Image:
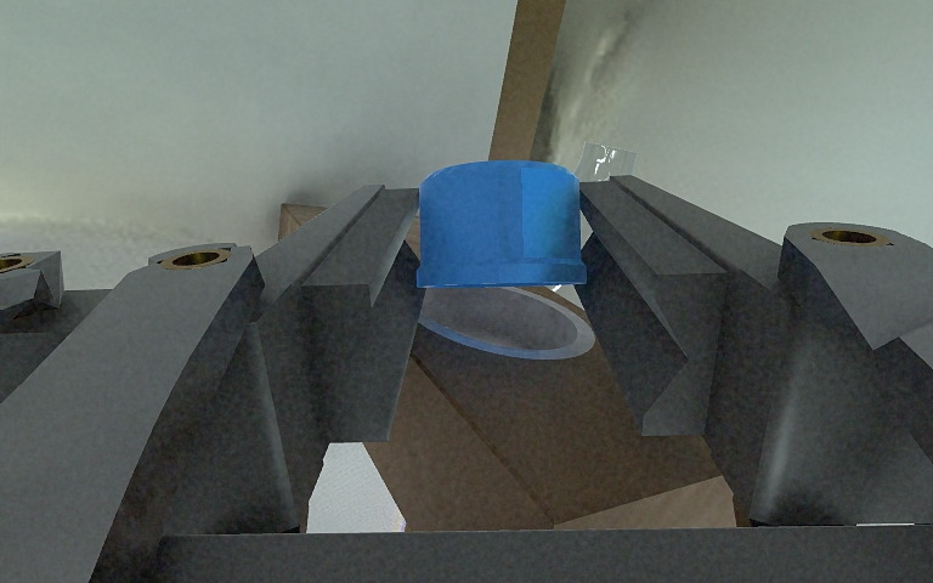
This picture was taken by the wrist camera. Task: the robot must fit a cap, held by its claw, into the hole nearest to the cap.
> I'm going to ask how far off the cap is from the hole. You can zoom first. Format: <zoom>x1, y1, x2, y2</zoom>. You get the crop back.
<zoom>310, 120, 720, 530</zoom>
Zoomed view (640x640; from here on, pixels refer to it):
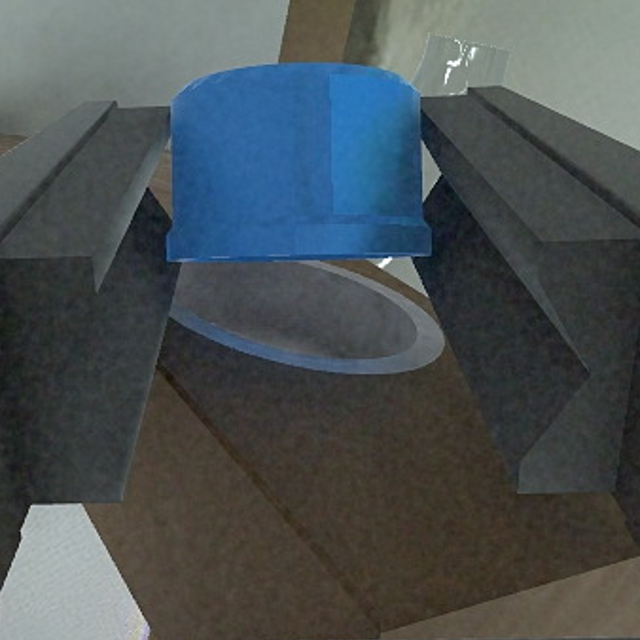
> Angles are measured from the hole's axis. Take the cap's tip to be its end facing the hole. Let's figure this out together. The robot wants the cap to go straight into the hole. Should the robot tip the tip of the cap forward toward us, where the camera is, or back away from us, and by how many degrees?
Back away from us, 18 degrees.
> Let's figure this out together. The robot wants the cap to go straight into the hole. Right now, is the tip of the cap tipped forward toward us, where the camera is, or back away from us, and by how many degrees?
Forward toward us, 18 degrees.
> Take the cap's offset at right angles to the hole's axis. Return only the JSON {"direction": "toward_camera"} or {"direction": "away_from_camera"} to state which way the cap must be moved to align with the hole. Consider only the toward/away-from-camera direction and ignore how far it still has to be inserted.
{"direction": "away_from_camera"}
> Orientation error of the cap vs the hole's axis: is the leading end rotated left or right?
right
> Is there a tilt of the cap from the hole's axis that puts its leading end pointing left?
no
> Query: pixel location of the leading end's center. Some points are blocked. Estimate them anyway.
(297, 258)
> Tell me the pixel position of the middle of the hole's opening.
(292, 300)
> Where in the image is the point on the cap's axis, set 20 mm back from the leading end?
(294, 98)
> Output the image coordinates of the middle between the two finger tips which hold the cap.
(292, 180)
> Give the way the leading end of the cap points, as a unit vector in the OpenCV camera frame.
[0.02, 1.00, -0.01]
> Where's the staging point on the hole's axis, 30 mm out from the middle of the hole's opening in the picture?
(341, 96)
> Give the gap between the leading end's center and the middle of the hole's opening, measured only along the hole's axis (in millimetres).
11.0 mm
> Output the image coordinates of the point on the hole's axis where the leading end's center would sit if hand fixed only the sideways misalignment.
(309, 229)
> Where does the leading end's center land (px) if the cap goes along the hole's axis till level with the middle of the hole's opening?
(278, 337)
